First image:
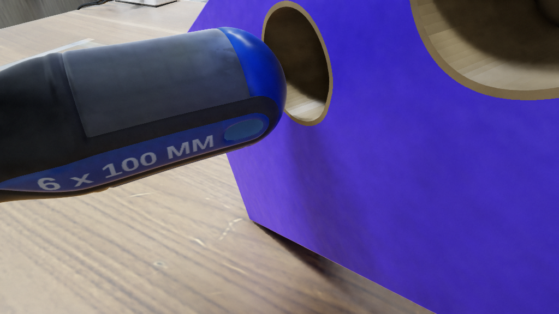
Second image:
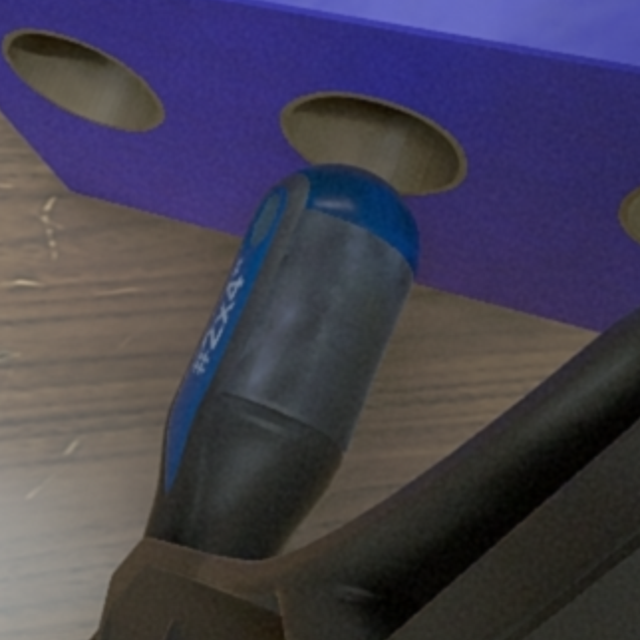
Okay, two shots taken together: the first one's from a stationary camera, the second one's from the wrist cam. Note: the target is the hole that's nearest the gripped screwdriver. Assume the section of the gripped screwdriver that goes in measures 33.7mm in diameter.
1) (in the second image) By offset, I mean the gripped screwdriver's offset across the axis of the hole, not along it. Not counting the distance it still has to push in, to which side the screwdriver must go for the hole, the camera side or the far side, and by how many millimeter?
To the camera side, 1.9 mm.

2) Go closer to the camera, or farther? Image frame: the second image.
Closer.

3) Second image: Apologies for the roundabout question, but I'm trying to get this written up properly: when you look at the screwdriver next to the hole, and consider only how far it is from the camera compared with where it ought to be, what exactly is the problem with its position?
It's too far from the camera

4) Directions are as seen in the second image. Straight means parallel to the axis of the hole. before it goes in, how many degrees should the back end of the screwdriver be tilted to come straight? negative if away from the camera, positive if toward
-3°

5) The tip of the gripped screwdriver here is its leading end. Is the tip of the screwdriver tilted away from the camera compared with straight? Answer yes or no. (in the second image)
yes

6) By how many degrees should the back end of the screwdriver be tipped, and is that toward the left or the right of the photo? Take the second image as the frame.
2°, toward the right.
